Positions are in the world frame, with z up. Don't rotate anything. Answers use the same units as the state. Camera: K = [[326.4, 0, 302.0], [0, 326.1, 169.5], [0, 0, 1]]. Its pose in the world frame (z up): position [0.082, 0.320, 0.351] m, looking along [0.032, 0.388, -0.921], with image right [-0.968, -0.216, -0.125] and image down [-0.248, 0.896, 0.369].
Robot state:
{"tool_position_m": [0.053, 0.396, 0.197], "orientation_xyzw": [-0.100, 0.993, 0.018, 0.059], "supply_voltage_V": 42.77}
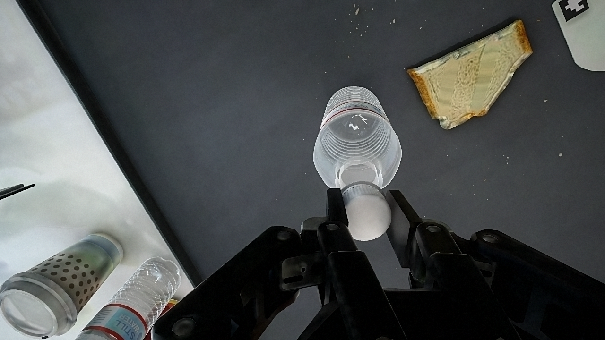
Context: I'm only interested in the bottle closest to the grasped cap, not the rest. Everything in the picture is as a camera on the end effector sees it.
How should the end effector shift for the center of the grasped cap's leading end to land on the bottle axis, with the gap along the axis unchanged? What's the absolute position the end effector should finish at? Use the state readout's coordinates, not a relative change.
[0.055, 0.391, 0.197]
